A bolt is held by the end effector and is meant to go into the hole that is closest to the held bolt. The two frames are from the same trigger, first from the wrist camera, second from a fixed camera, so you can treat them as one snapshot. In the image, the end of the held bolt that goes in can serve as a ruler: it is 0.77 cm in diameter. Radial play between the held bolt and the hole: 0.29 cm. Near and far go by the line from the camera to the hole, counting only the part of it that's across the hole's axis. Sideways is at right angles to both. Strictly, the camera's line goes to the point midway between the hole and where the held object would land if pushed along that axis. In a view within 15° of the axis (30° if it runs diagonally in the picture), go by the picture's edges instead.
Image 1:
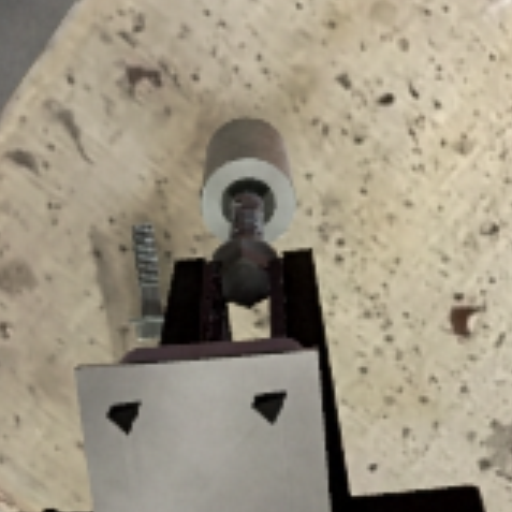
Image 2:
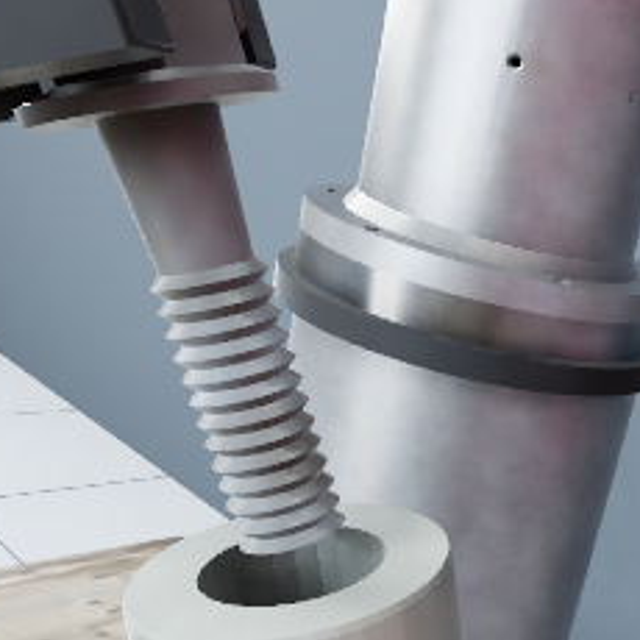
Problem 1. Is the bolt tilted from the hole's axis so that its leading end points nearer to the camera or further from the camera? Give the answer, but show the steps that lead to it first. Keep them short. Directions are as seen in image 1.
Leading end at (247, 206)
30 mm back along its center line: (245, 268)
If it were straight, that would be at (248, 250)
The difference has a component of 17.8 px further from the camera
At about 4.34 px/mm, that's 17.8 / 4.34 = 4.1 mm
Its rear end leans asin(4.1 / 30) = 8° that way, so its leading end points nearer to the camera
So: nearer
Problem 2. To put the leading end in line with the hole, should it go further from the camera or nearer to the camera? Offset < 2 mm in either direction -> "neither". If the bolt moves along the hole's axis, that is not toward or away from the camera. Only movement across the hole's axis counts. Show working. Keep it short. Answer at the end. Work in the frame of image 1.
Image 1: leading end at (247, 206), hole at (248, 204)
Image 2: leading end at (293, 531), hole at (293, 562)
Let g be the gap along the axis, d the offset away from image 1's camera, and s the offset to the right in image 1
s ≈ -0.2 mm
In image 1 it looks 0.5 mm out along the axis: 0.31 g + 0.95 d = 0.5
In image 2 it looks 2.4 mm out along the axis: 0.91 g + 0.15 d - 0.39 s = 2.4
Solving: g = 2.6 mm, d = -0.3 mm
So: neither
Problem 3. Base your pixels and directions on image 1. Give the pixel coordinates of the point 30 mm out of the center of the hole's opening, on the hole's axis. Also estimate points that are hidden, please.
(249, 247)
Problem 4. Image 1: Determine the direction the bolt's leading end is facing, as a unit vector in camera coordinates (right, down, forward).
[0.00, -0.45, 0.90]
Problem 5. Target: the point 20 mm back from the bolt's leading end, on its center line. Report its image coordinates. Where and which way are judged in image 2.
(207, 266)
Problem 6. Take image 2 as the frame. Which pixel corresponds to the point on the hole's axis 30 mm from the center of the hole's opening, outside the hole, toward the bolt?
(217, 147)
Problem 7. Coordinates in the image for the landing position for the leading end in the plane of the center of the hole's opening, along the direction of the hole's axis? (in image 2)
(298, 561)
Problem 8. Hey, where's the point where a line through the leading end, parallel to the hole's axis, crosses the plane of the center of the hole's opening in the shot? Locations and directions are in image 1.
(247, 203)
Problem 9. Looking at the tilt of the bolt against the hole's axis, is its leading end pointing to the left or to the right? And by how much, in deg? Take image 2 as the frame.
7 degrees right
